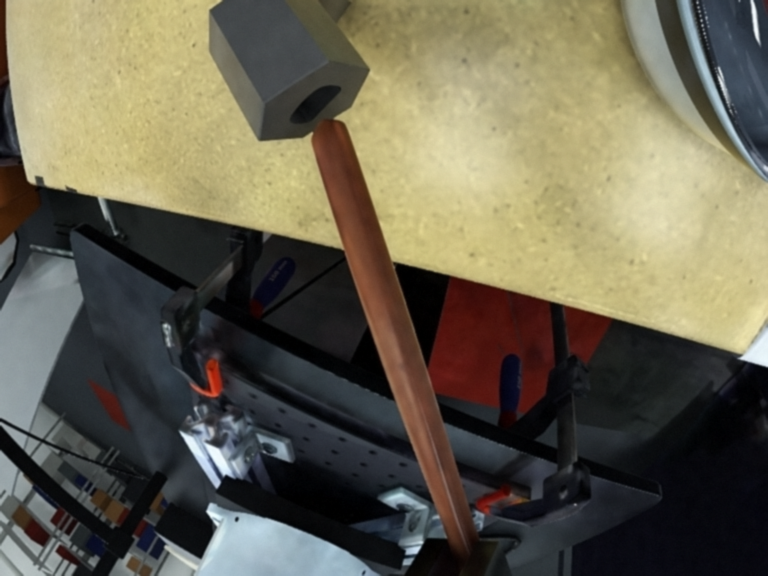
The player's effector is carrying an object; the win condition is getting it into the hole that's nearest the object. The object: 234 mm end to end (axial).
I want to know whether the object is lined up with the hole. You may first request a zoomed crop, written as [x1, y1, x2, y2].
[240, 50, 470, 280]
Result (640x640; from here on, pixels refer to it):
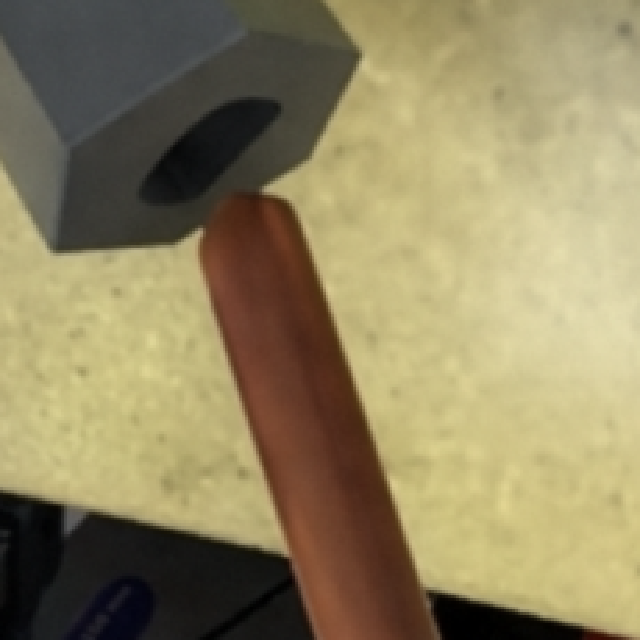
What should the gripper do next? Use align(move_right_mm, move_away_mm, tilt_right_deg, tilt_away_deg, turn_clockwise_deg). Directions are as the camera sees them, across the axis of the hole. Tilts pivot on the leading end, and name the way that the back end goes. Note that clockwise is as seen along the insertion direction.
align(0.0, -0.1, 12, 5, 0)
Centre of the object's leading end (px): (233, 196)
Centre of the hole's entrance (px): (205, 153)
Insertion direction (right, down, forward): [-0.51, -0.86, -0.04]
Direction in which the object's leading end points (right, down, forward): [-0.31, -0.95, 0.02]
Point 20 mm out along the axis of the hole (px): (302, 307)
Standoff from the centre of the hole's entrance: 5.9 mm
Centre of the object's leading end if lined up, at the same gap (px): (232, 196)
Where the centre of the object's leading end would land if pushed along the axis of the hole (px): (205, 153)
